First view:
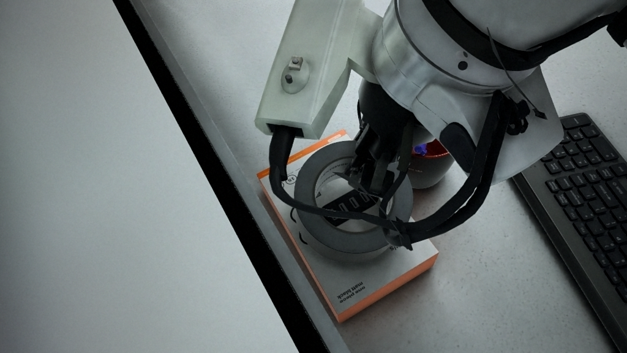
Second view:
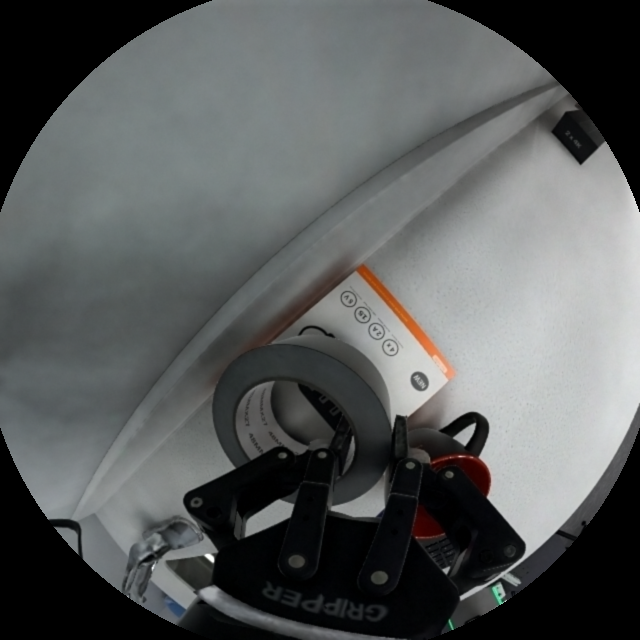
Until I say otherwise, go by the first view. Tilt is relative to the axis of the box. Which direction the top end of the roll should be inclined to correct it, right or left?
It should be inclined to the left.
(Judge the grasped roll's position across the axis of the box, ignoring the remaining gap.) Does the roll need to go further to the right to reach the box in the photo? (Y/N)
N
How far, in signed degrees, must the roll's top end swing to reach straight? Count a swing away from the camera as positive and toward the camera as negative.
+8°
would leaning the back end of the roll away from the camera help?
yes
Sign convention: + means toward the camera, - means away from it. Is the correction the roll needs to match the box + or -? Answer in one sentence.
The correction is -.
